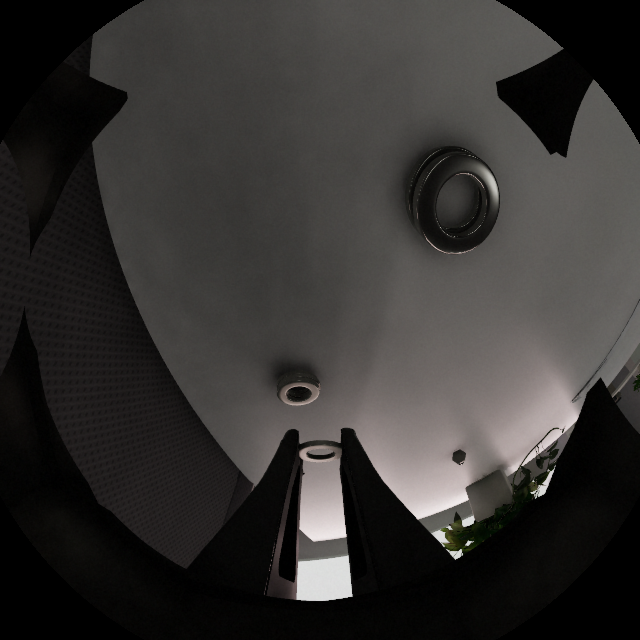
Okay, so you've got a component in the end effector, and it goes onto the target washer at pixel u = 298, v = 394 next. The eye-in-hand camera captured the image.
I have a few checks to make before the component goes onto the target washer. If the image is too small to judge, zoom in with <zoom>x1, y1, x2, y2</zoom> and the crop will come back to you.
<zoom>260, 360, 370, 470</zoom>
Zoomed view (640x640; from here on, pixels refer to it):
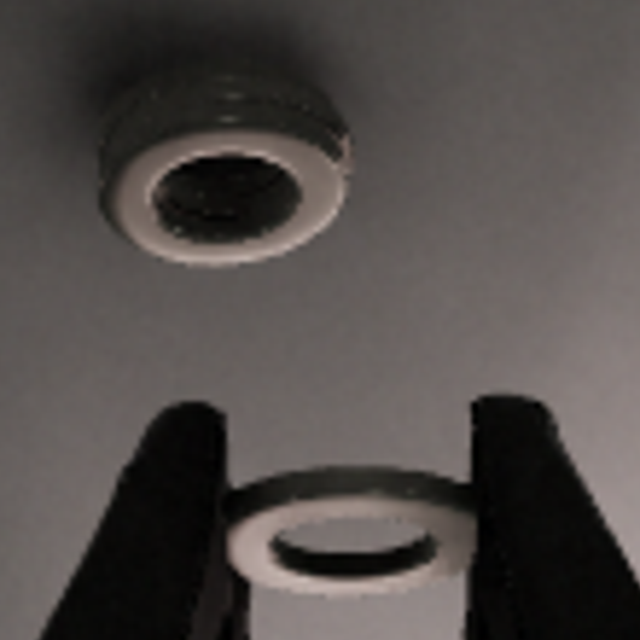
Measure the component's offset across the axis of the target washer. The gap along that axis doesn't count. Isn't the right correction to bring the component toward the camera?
Yes
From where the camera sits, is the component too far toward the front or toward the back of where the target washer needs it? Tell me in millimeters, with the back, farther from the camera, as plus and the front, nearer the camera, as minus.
+2.1 mm
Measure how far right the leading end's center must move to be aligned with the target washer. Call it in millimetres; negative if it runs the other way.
-6.2
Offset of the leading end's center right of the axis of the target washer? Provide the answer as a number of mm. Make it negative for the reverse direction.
6.2
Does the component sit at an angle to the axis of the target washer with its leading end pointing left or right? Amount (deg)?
right, 6 degrees
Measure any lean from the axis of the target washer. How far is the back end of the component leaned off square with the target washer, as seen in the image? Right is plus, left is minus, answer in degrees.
-6°
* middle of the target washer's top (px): [224, 199]
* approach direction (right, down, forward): [-0.13, -0.60, 0.79]
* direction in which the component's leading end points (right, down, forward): [-0.02, -0.61, 0.79]
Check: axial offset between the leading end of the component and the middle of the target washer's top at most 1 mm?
no
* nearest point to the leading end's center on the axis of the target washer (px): [257, 522]
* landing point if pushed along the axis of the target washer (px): [304, 206]
